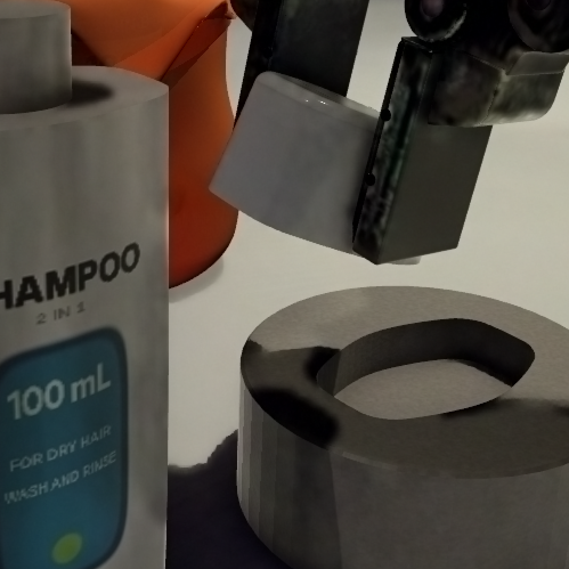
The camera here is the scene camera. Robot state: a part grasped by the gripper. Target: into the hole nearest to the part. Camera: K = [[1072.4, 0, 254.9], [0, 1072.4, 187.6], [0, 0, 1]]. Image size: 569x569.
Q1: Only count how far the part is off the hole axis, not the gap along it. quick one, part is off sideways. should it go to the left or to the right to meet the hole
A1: to the right
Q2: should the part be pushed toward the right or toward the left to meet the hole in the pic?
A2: toward the right
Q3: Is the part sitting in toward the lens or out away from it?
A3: in
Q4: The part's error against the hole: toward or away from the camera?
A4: Toward
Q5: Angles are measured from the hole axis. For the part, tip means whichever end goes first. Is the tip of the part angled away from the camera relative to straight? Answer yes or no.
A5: no
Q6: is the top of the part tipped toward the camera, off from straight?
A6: no
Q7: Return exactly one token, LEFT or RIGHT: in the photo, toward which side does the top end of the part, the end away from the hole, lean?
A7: RIGHT
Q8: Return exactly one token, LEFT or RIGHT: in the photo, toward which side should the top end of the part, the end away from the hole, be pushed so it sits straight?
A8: LEFT
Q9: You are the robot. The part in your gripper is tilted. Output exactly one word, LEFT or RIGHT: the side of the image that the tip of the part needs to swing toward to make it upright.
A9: RIGHT
